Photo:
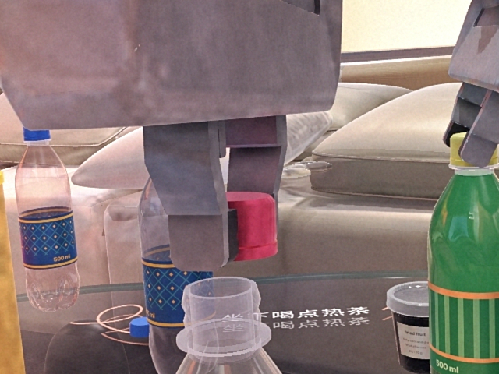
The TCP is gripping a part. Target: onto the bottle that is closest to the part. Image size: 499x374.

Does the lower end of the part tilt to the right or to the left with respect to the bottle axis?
Left
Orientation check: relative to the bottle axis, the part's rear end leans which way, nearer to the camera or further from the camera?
Further
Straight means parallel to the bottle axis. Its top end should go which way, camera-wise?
Toward the camera.
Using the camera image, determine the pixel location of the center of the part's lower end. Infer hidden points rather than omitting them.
[231, 252]
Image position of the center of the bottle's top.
[220, 287]
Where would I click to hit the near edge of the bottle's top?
[220, 298]
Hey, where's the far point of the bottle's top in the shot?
[219, 276]
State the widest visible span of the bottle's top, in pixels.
73 px
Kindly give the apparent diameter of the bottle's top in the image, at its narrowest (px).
22 px
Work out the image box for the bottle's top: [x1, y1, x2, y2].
[183, 276, 256, 299]
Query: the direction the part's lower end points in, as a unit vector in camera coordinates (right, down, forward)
[0.02, 0.99, 0.11]
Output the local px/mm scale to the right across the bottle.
2.9
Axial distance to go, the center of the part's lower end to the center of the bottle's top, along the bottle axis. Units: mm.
11.8 mm
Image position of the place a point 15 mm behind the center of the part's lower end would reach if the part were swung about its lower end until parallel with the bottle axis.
[228, 209]
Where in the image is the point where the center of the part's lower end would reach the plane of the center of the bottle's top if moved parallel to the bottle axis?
[234, 285]
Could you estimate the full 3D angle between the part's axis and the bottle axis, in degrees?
5°
